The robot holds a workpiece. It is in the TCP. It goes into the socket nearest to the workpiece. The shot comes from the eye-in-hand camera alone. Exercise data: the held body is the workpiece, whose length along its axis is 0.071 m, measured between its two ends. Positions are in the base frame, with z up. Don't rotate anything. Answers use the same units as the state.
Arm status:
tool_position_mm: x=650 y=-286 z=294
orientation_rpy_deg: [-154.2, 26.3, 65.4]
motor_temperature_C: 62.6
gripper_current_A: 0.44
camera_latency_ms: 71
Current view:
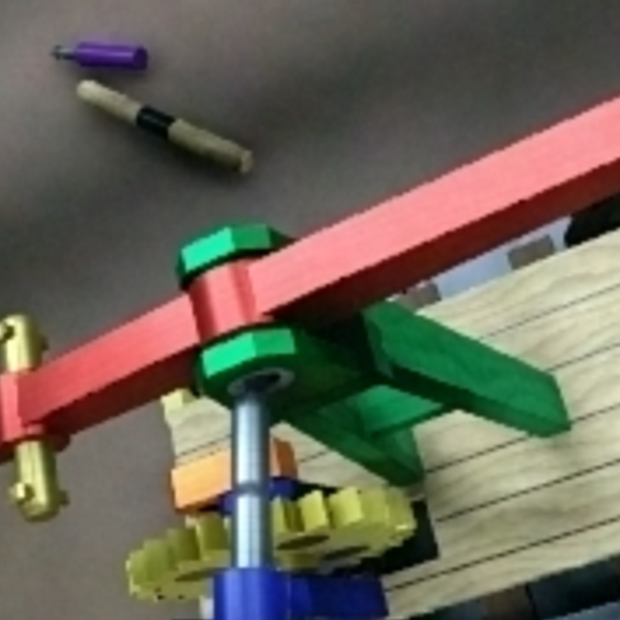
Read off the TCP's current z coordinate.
294 mm
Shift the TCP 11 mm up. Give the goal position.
x=650 y=-286 z=305
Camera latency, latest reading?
71 ms
